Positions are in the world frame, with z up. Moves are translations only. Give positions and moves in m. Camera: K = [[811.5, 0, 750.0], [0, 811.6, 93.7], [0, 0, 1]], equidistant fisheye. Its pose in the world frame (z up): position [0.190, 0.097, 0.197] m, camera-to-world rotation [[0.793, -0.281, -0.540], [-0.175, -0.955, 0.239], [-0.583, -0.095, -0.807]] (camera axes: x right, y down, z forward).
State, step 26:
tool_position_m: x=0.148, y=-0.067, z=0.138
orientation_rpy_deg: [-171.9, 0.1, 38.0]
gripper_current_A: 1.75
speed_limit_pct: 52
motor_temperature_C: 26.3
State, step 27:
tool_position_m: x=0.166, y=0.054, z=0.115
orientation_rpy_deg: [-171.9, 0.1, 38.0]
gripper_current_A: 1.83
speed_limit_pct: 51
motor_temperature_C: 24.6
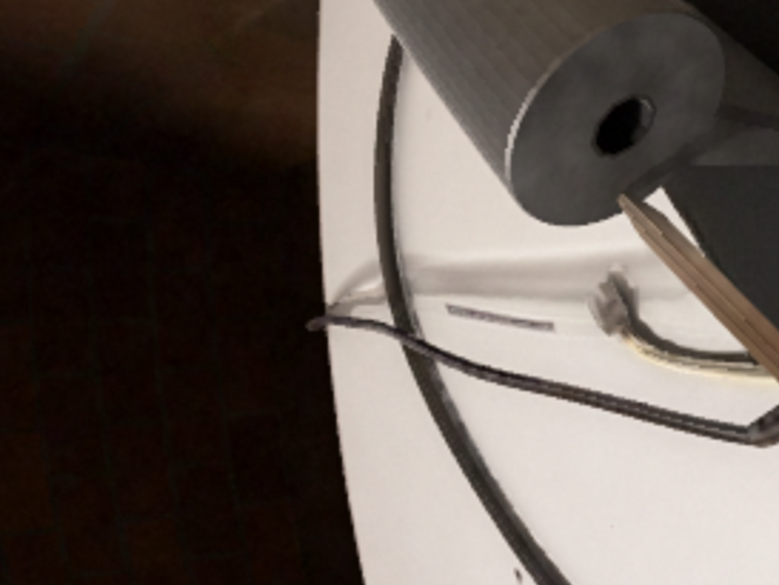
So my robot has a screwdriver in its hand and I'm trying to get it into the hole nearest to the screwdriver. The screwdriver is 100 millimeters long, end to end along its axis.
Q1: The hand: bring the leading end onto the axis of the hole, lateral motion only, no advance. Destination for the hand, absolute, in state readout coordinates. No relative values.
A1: x=0.173, y=0.060, z=0.120
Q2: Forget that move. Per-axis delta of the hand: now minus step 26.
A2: x=0.018, y=0.121, z=-0.023
